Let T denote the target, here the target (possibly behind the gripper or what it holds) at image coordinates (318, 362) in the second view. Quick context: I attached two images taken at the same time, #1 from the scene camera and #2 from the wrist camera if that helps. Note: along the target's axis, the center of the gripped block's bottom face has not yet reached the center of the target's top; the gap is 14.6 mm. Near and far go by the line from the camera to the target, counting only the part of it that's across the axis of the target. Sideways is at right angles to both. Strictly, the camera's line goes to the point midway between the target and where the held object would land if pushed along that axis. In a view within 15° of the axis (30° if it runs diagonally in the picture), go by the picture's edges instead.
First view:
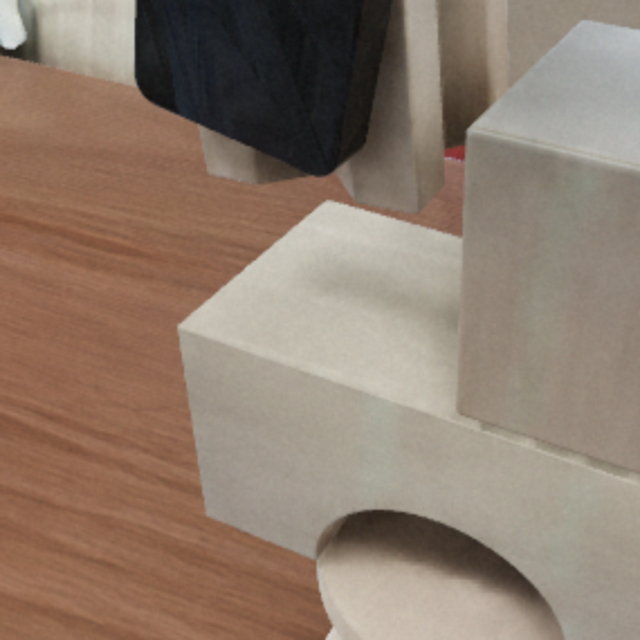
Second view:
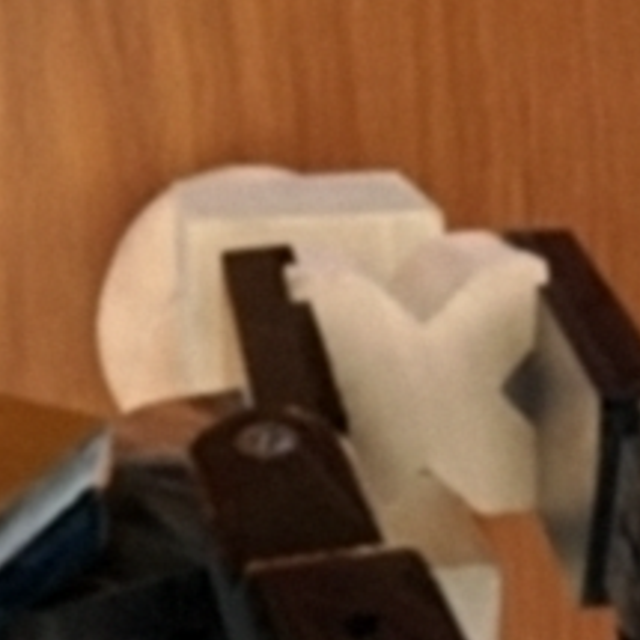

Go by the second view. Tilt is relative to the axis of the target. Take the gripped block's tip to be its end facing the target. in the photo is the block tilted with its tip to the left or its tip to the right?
left
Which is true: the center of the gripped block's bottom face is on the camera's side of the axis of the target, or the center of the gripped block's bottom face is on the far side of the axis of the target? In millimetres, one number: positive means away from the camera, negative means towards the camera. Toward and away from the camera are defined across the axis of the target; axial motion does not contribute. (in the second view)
-3
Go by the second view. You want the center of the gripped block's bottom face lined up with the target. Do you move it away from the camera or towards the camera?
Away
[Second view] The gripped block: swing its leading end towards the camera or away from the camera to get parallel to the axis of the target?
Towards
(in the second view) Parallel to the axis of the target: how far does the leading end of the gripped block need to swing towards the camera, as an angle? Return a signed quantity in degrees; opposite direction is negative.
4
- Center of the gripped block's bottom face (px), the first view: (367, 146)
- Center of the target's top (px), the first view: (390, 294)
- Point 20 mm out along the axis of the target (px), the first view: (389, 130)
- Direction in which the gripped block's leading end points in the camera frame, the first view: [0.01, 0.86, 0.51]
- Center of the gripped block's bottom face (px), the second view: (380, 350)
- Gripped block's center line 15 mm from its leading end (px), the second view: (405, 377)
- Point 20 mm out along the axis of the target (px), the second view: (340, 415)
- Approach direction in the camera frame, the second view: [0.01, -0.09, 1.00]
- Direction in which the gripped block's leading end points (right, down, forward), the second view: [-0.01, 0.00, 1.00]
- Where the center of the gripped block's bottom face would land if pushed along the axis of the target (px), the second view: (360, 316)
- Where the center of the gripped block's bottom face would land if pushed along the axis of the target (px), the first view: (369, 259)
